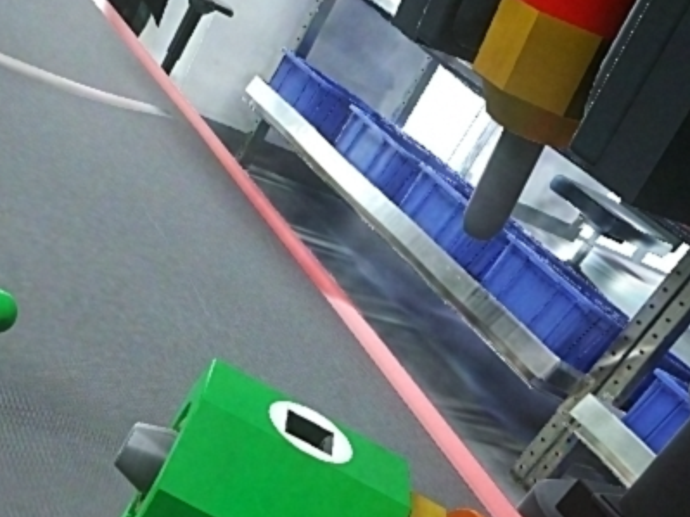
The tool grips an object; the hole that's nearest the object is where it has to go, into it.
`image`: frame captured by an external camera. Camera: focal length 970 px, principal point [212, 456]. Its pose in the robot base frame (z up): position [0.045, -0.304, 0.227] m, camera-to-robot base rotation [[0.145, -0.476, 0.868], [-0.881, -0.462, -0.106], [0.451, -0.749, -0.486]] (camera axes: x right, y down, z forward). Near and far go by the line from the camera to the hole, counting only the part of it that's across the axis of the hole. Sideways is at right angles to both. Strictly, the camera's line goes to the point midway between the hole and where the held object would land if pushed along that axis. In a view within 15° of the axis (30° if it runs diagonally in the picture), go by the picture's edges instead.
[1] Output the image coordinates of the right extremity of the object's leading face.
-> [493, 243]

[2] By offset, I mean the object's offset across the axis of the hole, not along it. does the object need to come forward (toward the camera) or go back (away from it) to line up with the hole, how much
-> back, 1 mm

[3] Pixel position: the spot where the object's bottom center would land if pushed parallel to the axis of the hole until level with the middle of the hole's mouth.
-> [330, 449]

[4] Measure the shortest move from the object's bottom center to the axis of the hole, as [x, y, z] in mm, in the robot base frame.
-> [2.2, 3.2, 0.0]

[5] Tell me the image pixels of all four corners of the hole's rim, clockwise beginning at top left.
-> [291, 409], [332, 431], [331, 454], [287, 430]

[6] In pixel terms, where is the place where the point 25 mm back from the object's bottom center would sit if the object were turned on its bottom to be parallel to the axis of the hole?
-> [613, 32]

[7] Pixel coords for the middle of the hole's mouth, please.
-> [310, 431]

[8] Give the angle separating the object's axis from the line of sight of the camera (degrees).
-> 73°

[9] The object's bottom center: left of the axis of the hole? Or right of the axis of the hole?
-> Right

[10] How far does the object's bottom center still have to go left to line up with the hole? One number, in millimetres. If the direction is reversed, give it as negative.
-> 4

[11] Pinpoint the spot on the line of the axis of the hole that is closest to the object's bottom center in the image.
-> [451, 217]

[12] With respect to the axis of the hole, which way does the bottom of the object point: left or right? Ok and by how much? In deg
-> Right, 8°

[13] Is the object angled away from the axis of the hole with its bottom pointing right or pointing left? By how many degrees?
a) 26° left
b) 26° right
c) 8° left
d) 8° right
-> d

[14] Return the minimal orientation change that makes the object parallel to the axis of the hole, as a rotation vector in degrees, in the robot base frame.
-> [9, 5, 0]

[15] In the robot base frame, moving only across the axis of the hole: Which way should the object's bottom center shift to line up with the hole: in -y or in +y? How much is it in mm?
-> +y, 3 mm

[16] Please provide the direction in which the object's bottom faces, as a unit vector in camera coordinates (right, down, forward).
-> [-0.29, 0.77, 0.57]

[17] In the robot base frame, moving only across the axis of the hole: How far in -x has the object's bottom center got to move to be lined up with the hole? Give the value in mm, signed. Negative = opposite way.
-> -2

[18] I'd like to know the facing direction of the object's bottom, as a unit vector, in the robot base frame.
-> [0.09, -0.16, -0.98]

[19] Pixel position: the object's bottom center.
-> [475, 235]

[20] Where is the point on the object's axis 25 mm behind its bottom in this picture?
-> [582, 18]

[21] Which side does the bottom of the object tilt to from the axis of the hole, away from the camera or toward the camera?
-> Away

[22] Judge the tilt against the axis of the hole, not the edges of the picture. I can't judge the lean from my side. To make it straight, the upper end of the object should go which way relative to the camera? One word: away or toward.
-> away

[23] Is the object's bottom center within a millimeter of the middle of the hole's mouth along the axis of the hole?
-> No
